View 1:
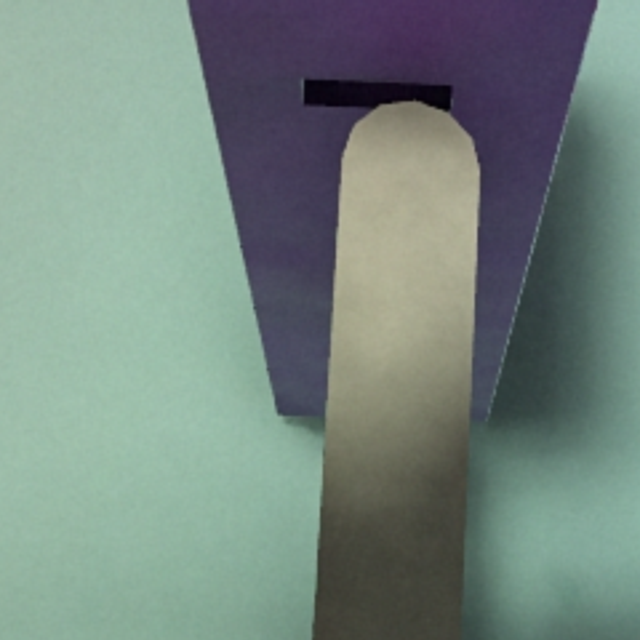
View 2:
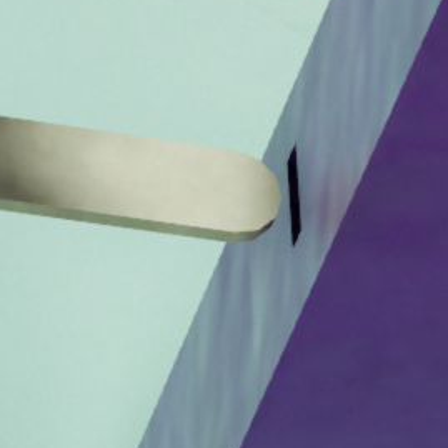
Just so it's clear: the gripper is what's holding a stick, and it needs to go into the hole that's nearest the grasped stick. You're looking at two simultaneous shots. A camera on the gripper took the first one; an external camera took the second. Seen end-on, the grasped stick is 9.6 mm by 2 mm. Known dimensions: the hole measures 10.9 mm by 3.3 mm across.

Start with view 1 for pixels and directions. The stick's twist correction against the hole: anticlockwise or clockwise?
The twist correction is anticlockwise.
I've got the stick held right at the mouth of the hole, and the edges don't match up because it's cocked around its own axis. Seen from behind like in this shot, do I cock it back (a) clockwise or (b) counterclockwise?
b
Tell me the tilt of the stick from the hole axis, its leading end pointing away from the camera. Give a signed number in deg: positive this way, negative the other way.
1
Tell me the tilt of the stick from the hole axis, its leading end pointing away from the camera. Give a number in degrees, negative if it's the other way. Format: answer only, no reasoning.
1
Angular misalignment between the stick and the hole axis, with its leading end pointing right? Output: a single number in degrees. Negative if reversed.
1
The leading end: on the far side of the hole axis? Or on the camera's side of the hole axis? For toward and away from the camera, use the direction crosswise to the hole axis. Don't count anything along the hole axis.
Camera's side
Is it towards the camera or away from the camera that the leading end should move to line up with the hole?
Away
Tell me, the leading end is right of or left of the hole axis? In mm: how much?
Right, 2.6 mm
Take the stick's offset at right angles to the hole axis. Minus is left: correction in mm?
-2.6 mm
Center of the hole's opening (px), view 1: (376, 95)
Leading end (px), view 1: (413, 108)
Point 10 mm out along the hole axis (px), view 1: (372, 223)
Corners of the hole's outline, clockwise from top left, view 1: (300, 78), (453, 85), (450, 111), (302, 105)
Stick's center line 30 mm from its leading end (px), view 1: (392, 517)
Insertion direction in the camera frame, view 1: [0.02, -0.99, 0.17]
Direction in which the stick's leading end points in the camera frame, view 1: [0.04, -0.98, 0.18]
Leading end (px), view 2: (279, 202)
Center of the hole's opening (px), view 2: (294, 195)
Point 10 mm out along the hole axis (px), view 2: (196, 184)
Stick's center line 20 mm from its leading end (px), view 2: (81, 174)
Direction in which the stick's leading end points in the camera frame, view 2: [0.95, 0.15, 0.29]
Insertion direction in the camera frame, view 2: [0.95, 0.12, 0.29]
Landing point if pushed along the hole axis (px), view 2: (300, 205)
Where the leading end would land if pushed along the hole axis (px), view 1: (413, 80)
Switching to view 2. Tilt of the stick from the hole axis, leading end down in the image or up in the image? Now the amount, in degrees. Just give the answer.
Down, 1°
